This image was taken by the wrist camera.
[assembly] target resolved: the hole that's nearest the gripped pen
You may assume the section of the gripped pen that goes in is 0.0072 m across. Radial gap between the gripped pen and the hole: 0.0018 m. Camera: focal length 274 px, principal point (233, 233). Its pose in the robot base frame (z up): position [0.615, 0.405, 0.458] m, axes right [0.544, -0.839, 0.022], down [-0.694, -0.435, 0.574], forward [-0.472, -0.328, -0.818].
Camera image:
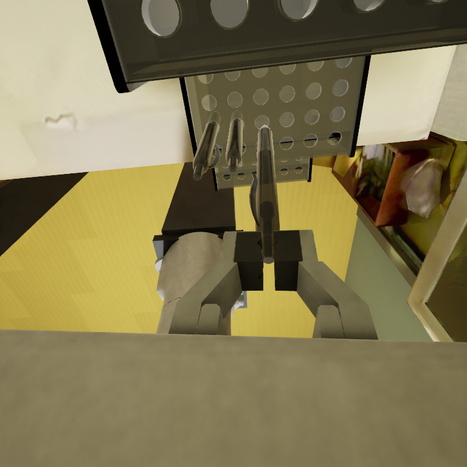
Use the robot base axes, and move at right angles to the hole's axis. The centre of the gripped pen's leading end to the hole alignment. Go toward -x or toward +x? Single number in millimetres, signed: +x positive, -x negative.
-1

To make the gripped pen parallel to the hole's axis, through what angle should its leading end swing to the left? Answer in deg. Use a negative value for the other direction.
6

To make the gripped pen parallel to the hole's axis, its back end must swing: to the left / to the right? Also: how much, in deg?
right, 6°

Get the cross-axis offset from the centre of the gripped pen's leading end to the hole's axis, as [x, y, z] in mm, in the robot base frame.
[-0.8, -0.3, 0.0]

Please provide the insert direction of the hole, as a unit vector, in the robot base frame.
[0.00, 0.00, -1.00]

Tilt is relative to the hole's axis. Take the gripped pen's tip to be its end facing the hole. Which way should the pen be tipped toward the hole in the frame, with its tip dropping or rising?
dropping

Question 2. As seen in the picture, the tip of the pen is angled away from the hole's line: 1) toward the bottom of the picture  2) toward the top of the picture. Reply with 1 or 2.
2

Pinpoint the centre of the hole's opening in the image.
(262, 122)

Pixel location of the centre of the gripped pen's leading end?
(264, 126)

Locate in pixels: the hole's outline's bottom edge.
(261, 129)

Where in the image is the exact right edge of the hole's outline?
(268, 122)

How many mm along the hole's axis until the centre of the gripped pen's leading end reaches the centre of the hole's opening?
Hard to tell when looking along the axis: about 2 to 27 mm. A look from the side would help.

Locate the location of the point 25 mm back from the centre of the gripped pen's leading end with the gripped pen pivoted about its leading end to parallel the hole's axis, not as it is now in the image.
(268, 136)
